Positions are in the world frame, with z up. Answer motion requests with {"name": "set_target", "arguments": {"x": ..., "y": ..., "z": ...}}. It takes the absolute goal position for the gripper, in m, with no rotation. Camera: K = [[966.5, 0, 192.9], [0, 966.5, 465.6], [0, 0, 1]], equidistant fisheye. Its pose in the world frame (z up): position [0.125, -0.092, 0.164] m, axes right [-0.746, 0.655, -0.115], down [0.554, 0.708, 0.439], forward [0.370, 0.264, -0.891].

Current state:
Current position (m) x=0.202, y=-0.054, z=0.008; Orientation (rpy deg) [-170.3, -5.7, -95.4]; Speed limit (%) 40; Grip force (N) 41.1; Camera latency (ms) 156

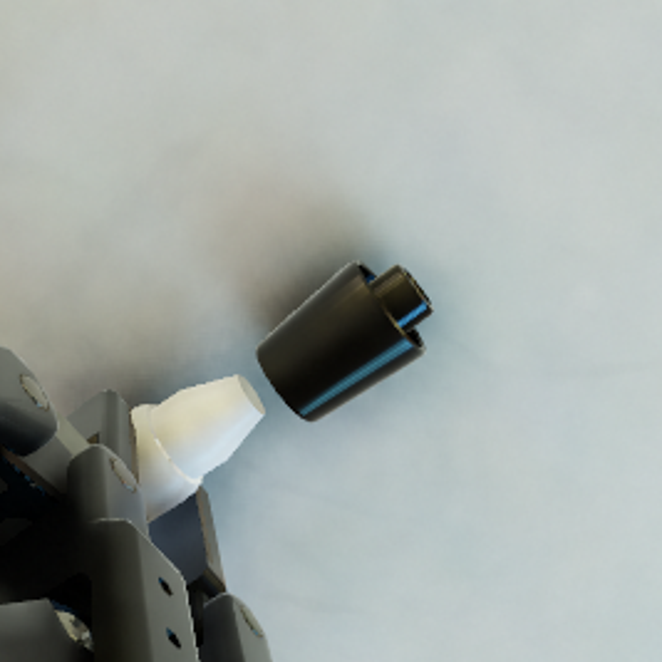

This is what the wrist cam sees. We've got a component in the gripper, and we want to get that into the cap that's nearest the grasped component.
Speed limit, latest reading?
40%
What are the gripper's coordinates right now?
x=0.202, y=-0.054, z=0.008
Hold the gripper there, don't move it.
{"name": "set_target", "arguments": {"x": 0.202, "y": -0.054, "z": 0.008}}
